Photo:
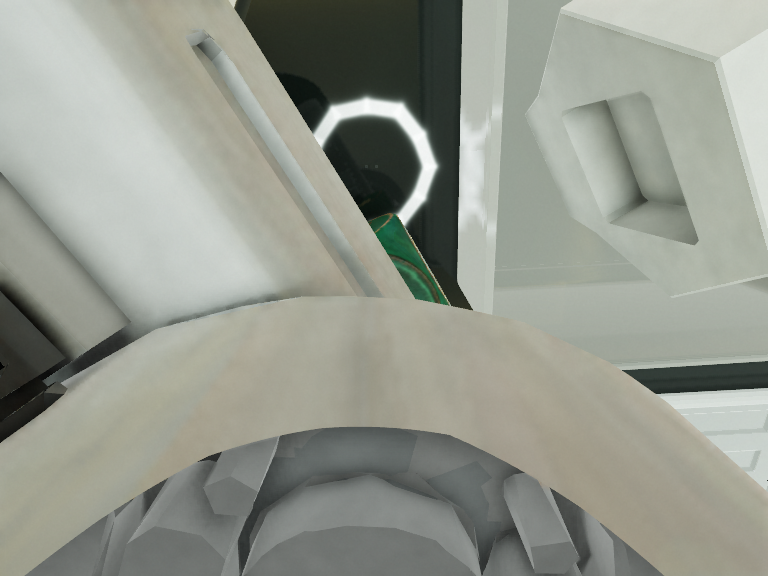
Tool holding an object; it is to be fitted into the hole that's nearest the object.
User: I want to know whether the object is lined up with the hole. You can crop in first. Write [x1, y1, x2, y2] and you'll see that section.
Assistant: [308, 0, 768, 460]
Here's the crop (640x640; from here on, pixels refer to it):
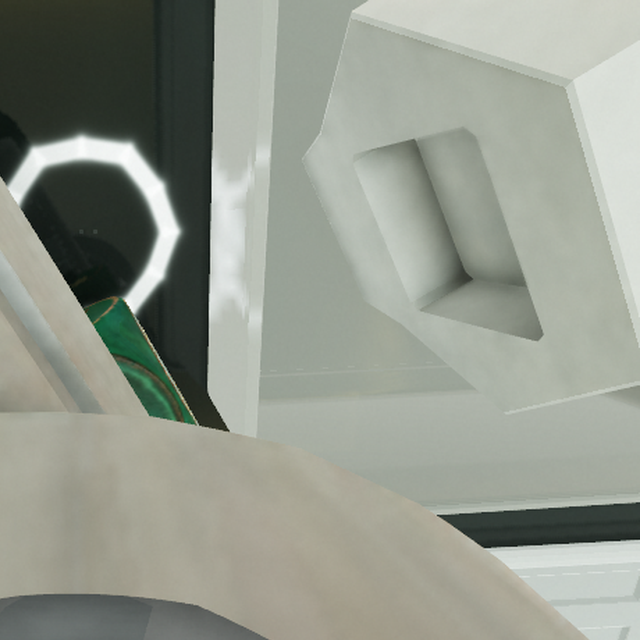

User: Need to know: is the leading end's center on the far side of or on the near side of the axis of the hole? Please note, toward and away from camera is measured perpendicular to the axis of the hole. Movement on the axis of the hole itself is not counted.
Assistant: Far side

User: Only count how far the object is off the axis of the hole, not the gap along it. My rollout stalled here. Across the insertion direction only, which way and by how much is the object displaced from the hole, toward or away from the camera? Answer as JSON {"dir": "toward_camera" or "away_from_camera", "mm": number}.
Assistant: {"dir": "away_from_camera", "mm": 5.8}
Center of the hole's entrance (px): (435, 238)
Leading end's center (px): (165, 368)
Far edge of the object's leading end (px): (167, 369)
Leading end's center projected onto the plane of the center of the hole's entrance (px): (413, 222)
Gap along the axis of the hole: 77.0 mm

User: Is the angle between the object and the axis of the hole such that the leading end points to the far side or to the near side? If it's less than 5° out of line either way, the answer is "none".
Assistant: none
